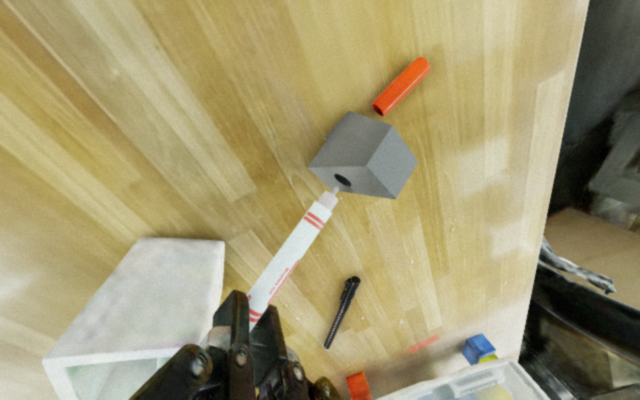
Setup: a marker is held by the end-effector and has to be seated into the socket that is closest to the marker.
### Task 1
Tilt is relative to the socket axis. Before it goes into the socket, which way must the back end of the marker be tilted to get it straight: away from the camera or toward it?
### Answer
The back end must be tilted 3° toward the camera.
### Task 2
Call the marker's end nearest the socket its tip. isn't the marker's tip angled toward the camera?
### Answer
yes
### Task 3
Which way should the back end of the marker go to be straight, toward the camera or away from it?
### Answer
Toward the camera, by 3°.
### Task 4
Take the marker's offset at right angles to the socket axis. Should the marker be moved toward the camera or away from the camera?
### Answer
toward the camera
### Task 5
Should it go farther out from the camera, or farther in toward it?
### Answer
Farther in toward the camera, 3 mm.
